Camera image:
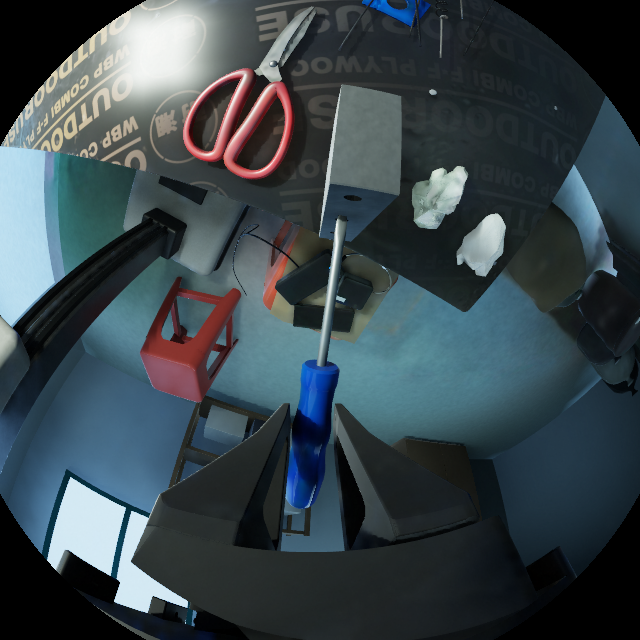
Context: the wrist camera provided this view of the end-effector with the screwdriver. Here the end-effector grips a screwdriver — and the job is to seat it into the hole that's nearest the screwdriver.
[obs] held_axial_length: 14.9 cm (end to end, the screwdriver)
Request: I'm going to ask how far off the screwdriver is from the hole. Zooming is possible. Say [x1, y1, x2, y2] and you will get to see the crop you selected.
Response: [280, 190, 400, 310]
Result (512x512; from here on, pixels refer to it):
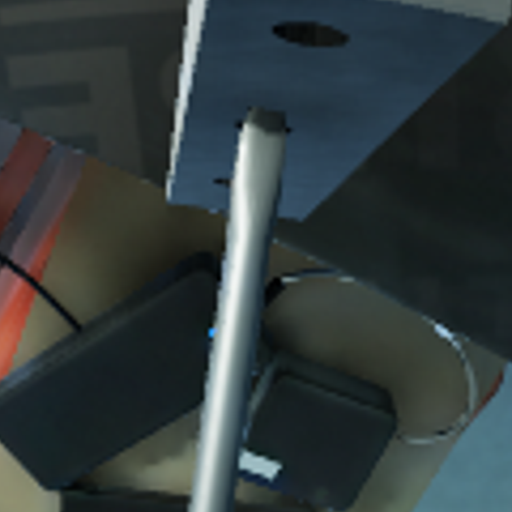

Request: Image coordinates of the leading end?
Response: [267, 110]

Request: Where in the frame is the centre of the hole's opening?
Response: [263, 127]

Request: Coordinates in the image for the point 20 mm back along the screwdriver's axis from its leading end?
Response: [239, 313]

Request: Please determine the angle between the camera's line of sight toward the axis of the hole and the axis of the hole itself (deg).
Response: 75.1

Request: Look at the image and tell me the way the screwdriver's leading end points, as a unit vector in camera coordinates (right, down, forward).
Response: [0.14, -0.98, -0.15]

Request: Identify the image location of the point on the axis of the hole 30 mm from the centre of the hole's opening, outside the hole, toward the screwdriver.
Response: [231, 410]

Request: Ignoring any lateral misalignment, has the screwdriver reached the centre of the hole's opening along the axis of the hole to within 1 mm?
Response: yes

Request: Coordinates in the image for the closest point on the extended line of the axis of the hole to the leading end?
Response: [262, 134]

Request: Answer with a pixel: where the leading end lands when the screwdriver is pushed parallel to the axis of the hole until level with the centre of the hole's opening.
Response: [268, 103]

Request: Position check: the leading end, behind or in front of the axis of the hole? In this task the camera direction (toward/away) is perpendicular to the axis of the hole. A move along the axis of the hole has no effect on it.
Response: in front

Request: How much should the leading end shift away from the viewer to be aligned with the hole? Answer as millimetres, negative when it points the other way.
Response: 9.5
